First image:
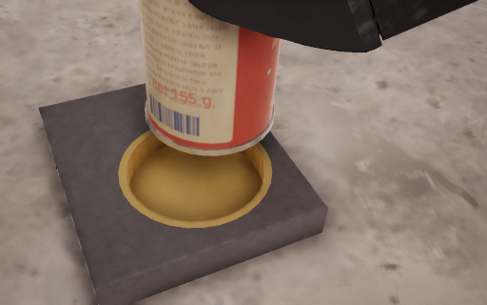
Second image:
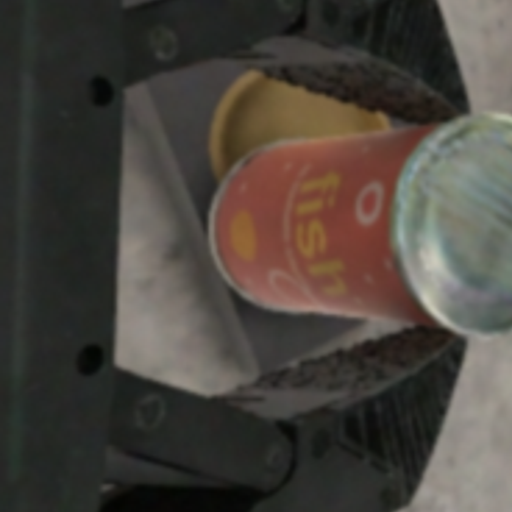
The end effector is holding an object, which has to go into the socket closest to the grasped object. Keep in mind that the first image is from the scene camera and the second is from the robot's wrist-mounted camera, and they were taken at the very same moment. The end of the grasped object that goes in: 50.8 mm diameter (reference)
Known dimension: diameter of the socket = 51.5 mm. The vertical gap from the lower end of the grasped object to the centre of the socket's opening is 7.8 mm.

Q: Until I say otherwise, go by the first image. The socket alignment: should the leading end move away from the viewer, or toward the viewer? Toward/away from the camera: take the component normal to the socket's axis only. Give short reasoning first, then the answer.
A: The first image: leading end at (210, 111), socket at (196, 167)
The second image: leading end at (303, 225), socket at (311, 149)
Let g be the gap along the axis, d the offset away from the first image's camera, and s the offset to the right in the first image
s ≈ 5.5 mm
In the first image it looks 22.0 mm out along the axis: 0.71 g + 0.71 d - 0.01 s = 22.0
In the second image it looks 22.0 mm across the axis (down is positive): 0.98 d - 0.19 s = 22.0
Solving: g = 7.5 mm, d = 23.5 mm
So: toward
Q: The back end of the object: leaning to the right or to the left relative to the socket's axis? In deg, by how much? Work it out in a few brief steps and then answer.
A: Leading end at (210, 111)
30 mm back along its center line: (211, 46)
If it were straight, that would be at (210, 46)
The difference has a component of 1.0 px to the right
At about 2.8 px/mm, that's 1.0 / 2.8 = 0.4 mm
Its back end leans asin(0.4 / 30) = 1° that way, so its leading end points to the left
So: 1° right
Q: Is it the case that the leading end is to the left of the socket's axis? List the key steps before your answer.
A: Leading end at (210, 111), socket at (196, 167)
Gap along the axis ≈ 7.8 mm
Pushed straight in, it lands at (210, 126)
Its miss has a component of 14.2 px to the right
Scale that way ≈ 2.56 px/mm
Offset = 14.2 / 2.56 = 5.5 mm
So: no
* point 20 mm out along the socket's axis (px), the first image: (195, 127)
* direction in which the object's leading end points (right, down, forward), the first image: [-0.06, 0.72, 0.69]
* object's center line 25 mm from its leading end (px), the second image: (349, 224)
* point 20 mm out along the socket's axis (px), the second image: (346, 145)
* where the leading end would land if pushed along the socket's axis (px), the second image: (290, 224)
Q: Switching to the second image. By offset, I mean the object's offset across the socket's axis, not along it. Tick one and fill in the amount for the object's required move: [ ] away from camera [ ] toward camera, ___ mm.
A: Away from camera, 7.8 mm
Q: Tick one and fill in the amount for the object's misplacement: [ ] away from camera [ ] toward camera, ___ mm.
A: Toward camera, 7.8 mm
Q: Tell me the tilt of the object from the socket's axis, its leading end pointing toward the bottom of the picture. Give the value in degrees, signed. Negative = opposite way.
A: 0
